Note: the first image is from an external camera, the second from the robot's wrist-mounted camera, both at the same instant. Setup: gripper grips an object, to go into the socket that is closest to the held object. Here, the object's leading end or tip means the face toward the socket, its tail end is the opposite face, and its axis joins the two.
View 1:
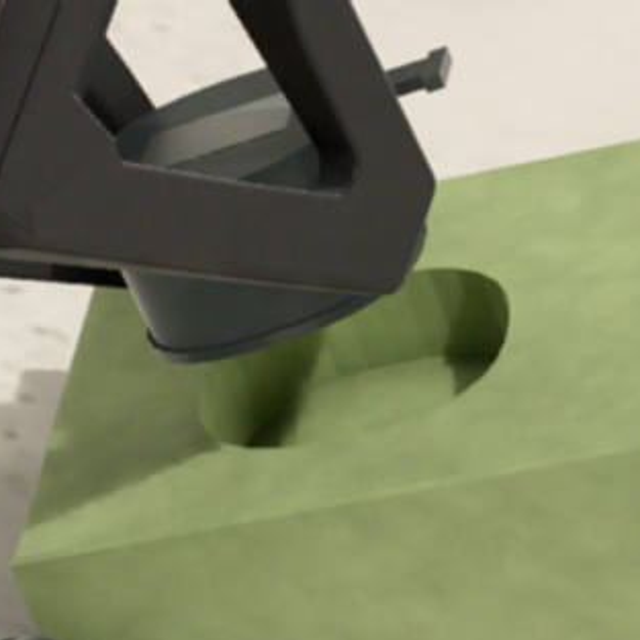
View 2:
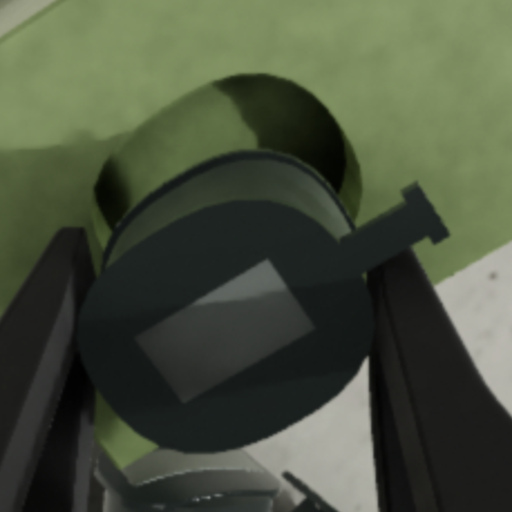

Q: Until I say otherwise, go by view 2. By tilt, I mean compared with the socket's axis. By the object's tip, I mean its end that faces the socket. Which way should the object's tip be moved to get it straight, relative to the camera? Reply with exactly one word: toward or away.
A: toward

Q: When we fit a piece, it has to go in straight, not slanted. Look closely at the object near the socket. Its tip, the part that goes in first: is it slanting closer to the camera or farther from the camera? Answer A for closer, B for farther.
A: B

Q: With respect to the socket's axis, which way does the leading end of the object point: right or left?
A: right

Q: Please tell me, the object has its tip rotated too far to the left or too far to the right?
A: Too far to the right.

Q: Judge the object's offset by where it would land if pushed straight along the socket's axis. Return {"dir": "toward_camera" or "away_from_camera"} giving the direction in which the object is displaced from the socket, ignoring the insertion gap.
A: {"dir": "away_from_camera"}

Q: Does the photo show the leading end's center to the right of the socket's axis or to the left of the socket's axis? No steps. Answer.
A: left

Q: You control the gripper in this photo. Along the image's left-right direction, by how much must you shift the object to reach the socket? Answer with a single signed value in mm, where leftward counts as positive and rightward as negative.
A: -1.7 mm
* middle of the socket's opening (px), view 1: (353, 357)
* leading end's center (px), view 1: (289, 286)
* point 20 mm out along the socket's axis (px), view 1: (298, 213)
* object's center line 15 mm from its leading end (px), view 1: (236, 173)
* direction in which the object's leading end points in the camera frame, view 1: [0.39, 0.82, 0.43]
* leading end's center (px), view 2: (231, 266)
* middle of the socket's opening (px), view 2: (227, 201)
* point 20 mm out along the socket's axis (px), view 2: (242, 256)
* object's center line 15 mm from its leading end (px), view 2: (226, 313)
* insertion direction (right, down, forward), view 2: [-0.08, -0.39, 0.92]
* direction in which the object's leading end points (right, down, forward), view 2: [0.06, -0.36, 0.93]
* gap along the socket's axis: 12.9 mm
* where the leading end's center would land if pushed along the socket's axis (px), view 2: (222, 230)
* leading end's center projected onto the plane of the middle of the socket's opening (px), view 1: (325, 378)

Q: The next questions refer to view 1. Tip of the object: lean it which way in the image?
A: Left
